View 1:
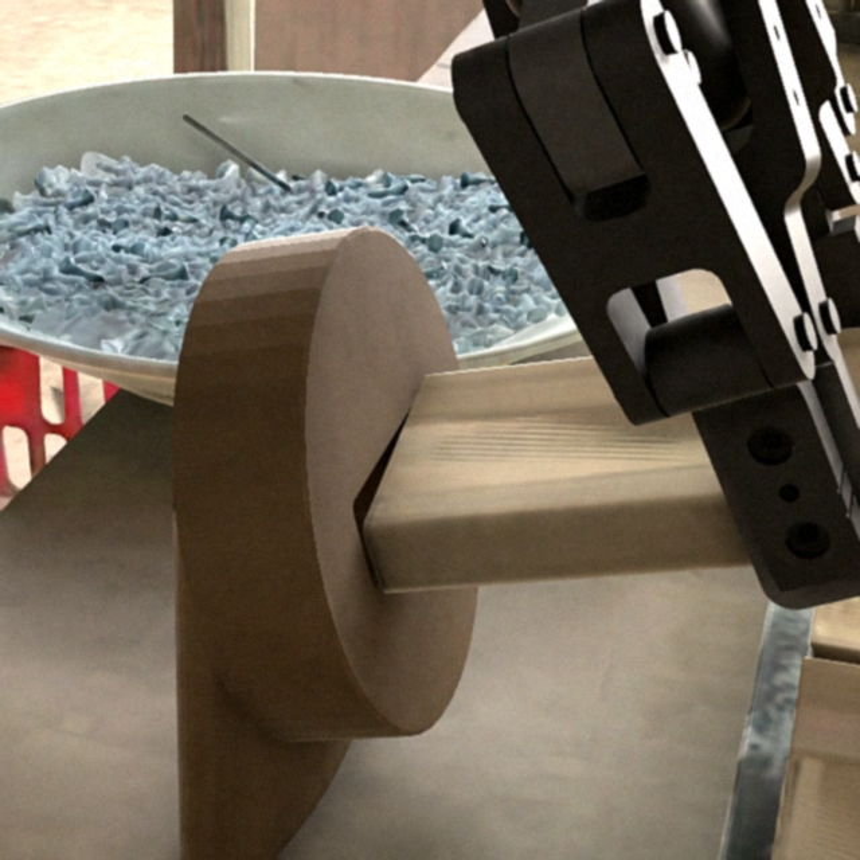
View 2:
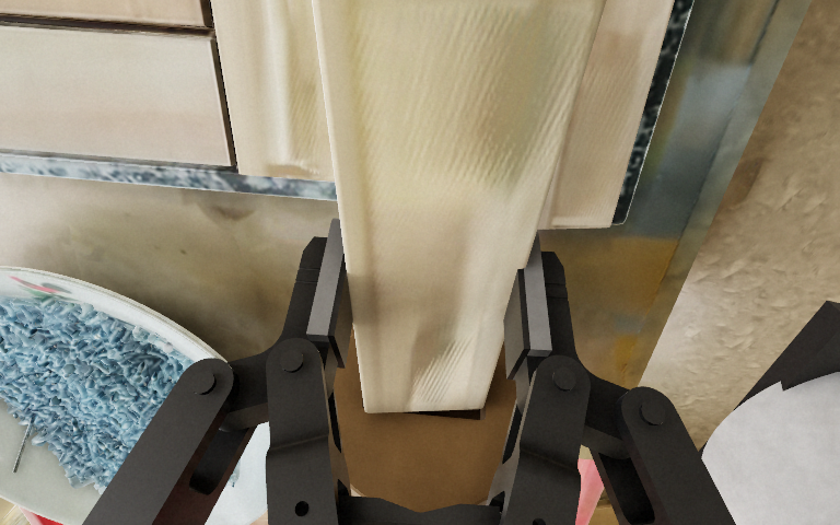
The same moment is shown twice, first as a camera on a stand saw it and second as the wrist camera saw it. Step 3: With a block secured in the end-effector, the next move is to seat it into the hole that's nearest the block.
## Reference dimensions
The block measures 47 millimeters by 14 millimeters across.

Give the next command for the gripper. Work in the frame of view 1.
Roll the block 8° clockwise, as seen from its back end. Then push it straight in.

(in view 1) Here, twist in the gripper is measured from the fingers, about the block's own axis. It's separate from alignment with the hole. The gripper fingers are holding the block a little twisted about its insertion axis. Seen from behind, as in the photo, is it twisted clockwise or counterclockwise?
Counterclockwise

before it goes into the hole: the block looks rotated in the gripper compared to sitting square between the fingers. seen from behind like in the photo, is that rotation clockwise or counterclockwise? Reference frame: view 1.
counterclockwise
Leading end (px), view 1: (404, 479)
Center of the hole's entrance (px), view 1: (402, 479)
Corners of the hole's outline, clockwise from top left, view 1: (428, 378), (447, 456), (374, 591), (350, 505)
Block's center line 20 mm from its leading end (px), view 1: (517, 468)
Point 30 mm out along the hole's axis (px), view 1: (573, 463)
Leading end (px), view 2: (423, 394)
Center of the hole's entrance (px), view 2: (424, 395)
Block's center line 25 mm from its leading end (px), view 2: (426, 362)
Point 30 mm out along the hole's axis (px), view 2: (428, 355)
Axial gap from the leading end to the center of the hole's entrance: 0.2 mm
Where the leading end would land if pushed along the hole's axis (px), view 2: (423, 395)
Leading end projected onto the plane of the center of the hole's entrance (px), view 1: (403, 479)
